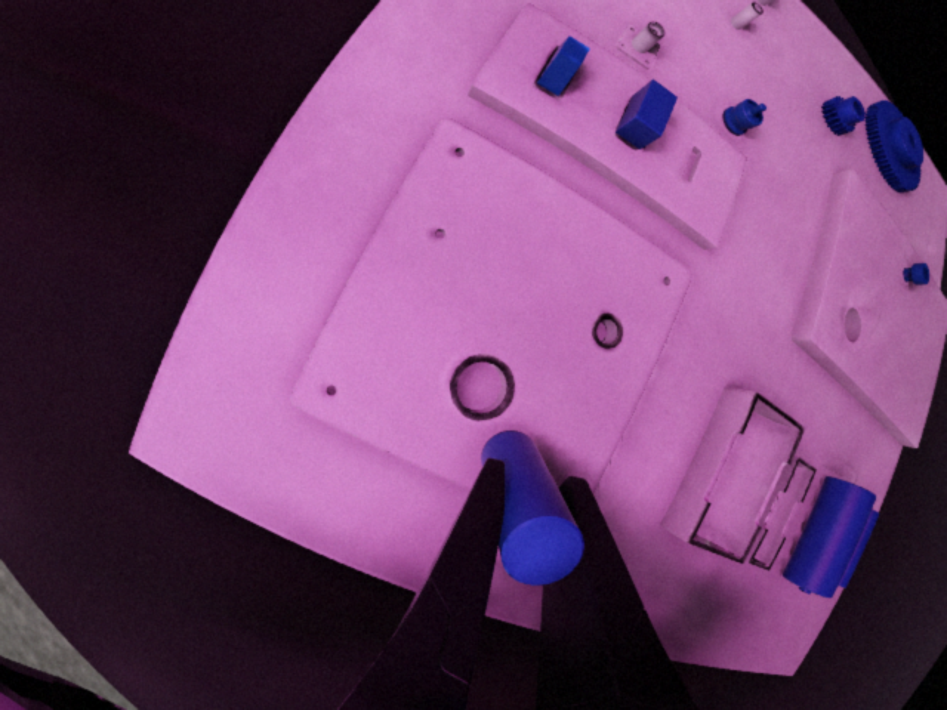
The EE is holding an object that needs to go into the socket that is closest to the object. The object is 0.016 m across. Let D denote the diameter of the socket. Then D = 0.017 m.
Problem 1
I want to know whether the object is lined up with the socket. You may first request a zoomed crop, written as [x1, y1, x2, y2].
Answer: [350, 280, 640, 570]
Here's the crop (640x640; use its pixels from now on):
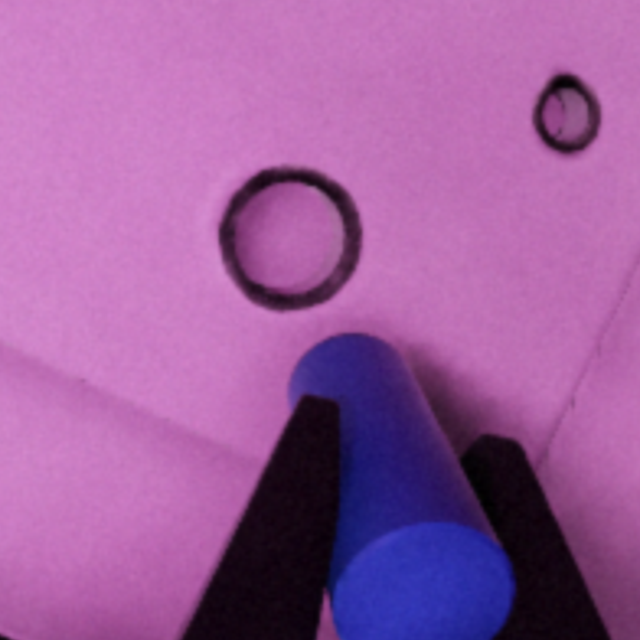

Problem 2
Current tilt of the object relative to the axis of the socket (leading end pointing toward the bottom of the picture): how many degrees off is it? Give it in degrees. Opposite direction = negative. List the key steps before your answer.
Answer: Leading end at (350, 390)
30 mm back along its center line: (389, 501)
If it were straight, that would be at (431, 461)
The difference has a component of 37.1 px toward the bottom of the picture
At about 9.22 px/mm, that's 37.1 / 9.22 = 4.0 mm
Its rear end leans asin(4.0 / 30) = 8° that way, so its leading end points toward the top of the picture
=> -8

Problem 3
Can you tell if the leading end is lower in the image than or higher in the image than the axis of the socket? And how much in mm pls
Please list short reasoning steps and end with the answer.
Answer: Leading end at (350, 390), socket at (290, 238)
Gap along the axis ≈ 28.6 mm
Pushed straight in, it lands at (298, 345)
Its miss has a component of 106.5 px toward the bottom of the picture
Scale that way ≈ 6.53 px/mm
Offset = 106.5 / 6.53 = 16.3 mm
=> 16.3 mm lower

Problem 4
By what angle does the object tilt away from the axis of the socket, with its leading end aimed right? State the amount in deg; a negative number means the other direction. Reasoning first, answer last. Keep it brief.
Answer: Leading end at (350, 390)
30 mm back along its center line: (389, 501)
If it were straight, that would be at (431, 461)
The difference has a component of 39.7 px left
At about 9.38 px/mm, that's 39.7 / 9.38 = 4.2 mm
Its rear end leans asin(4.2 / 30) = 8° that way, so its leading end points right
=> 8

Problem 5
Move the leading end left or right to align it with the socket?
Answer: left

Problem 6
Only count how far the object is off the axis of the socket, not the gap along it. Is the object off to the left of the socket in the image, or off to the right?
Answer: It's off to the right.

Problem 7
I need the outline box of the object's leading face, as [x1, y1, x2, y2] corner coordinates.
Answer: [287, 331, 412, 447]

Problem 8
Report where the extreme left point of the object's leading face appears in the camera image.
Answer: (287, 391)

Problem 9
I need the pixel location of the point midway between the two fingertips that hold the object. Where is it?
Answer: (384, 437)

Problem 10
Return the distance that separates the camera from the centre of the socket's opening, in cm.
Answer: 16.2 cm

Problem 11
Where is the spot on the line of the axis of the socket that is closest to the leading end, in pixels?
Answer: (342, 264)
